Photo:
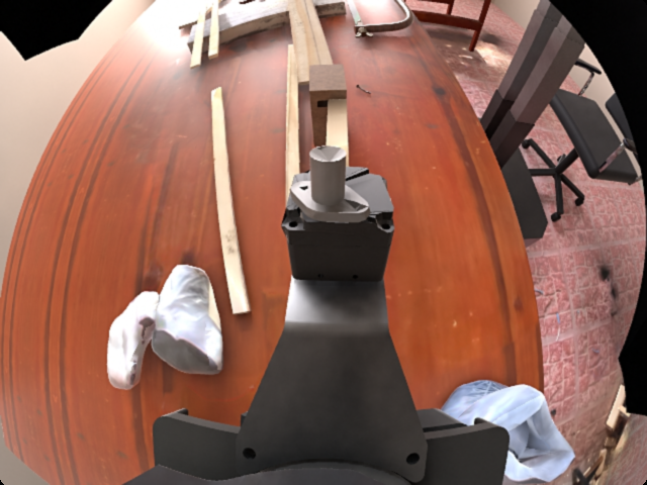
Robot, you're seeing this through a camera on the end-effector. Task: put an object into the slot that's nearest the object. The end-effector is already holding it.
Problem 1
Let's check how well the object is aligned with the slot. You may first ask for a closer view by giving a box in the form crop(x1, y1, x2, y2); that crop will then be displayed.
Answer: crop(290, 50, 400, 160)
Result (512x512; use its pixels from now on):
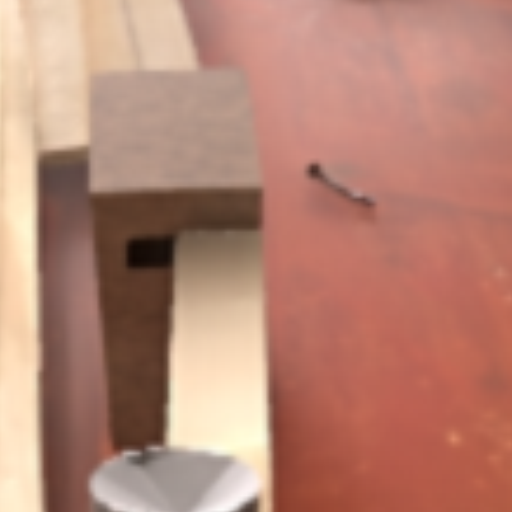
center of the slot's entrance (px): (173, 252)
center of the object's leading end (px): (219, 240)
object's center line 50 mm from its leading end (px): (218, 429)
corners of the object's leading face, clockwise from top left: (175, 228), (262, 228), (262, 252), (177, 253)
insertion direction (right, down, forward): [-0.03, -0.94, 0.35]
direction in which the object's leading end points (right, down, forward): [0.03, -0.94, 0.34]
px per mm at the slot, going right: 5.2
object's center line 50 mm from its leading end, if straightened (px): (236, 429)
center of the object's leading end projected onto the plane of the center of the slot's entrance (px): (219, 239)
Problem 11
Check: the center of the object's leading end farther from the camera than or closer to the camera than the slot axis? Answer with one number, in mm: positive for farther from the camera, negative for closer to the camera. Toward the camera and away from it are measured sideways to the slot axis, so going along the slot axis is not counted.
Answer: -2.5
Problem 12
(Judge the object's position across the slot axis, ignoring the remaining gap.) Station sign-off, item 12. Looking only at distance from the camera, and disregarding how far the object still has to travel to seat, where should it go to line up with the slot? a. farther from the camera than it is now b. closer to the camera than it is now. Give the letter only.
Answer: a
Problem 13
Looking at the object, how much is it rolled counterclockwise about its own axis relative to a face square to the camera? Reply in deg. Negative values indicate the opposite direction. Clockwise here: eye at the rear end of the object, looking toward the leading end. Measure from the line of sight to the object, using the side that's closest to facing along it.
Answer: 2
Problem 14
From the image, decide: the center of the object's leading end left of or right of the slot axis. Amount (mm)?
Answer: right, 9.0 mm
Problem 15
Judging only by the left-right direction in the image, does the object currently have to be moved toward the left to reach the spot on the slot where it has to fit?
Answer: Yes
